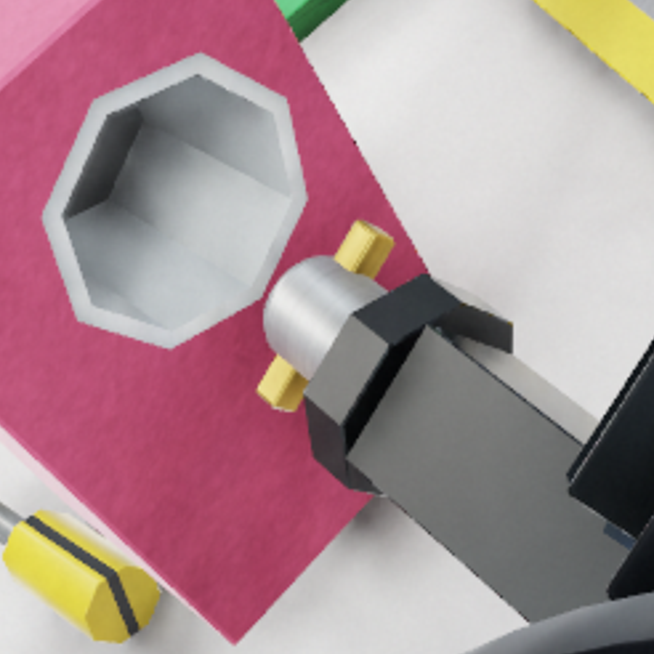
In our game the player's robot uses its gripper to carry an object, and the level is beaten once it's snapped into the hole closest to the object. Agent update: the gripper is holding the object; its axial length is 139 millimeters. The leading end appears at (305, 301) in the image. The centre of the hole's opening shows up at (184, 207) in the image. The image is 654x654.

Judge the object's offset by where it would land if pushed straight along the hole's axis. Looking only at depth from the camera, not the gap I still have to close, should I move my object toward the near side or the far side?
Toward the near side.
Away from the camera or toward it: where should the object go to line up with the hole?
Toward it
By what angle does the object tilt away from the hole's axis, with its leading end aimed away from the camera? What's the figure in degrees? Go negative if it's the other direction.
-5
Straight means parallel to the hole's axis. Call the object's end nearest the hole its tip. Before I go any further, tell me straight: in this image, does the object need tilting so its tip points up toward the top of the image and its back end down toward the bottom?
No
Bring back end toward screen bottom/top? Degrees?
Toward screen top, 7°
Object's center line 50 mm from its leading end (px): (553, 504)
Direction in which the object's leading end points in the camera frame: [-0.68, -0.54, 0.49]
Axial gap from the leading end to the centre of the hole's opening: 11.6 mm
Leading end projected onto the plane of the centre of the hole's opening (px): (255, 271)
